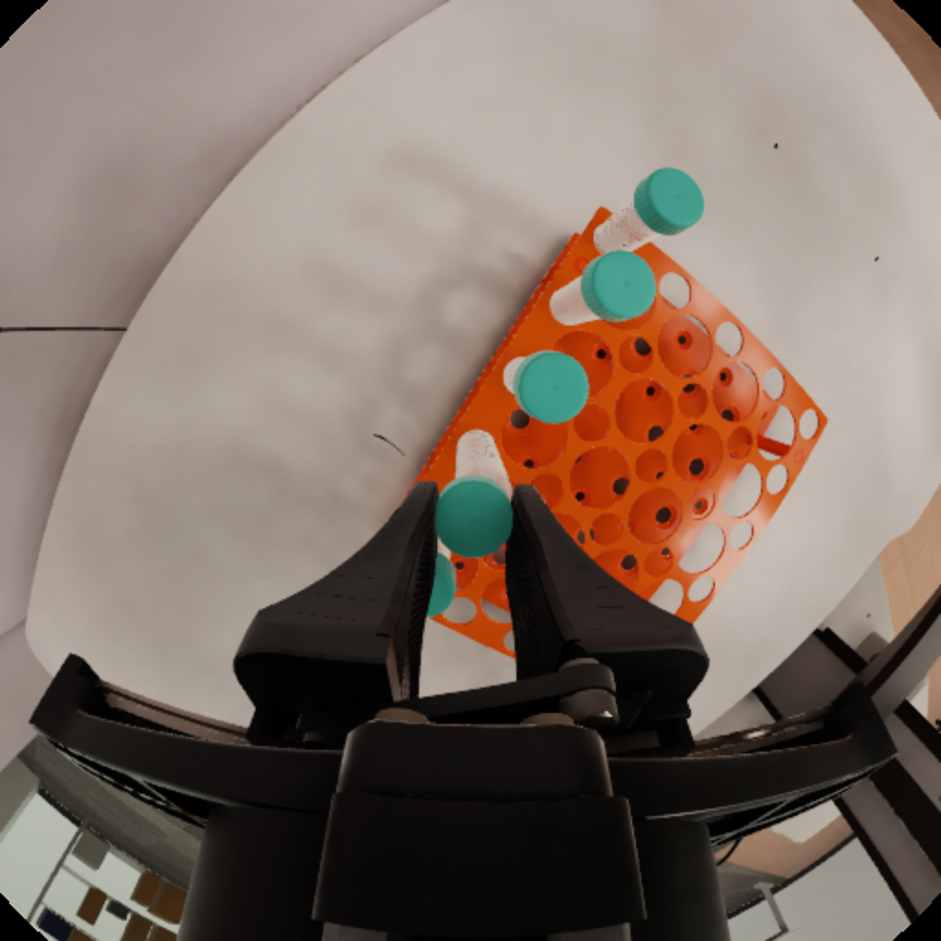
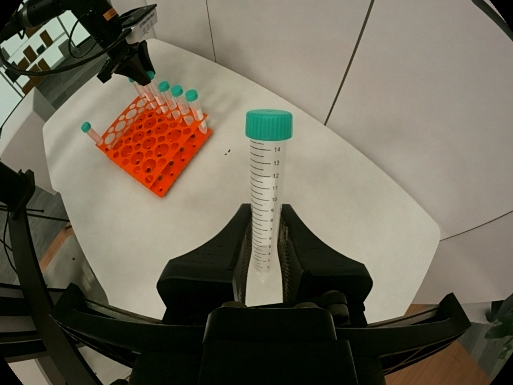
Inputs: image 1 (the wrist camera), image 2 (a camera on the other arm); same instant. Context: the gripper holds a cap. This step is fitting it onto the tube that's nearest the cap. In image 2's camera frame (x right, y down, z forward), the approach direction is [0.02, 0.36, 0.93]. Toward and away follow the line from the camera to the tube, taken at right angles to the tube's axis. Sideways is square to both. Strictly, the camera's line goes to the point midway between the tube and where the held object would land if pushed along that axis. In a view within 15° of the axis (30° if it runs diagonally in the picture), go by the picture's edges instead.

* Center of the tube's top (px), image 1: [483, 493]
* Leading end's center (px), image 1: [473, 513]
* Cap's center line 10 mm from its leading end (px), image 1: [473, 520]
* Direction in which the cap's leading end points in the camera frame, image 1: [0.00, -0.08, 1.00]
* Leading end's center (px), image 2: [149, 77]
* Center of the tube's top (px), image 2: [151, 81]
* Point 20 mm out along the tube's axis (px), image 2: [147, 73]
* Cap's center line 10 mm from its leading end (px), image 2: [148, 73]
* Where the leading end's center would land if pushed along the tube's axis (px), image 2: [150, 80]
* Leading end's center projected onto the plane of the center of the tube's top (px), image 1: [472, 503]
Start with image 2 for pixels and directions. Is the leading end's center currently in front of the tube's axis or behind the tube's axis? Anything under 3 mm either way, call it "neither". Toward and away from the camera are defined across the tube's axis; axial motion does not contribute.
Behind
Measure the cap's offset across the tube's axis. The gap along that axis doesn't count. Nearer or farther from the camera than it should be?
farther
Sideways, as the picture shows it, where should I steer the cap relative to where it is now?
Further right
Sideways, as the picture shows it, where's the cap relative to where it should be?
Too far left
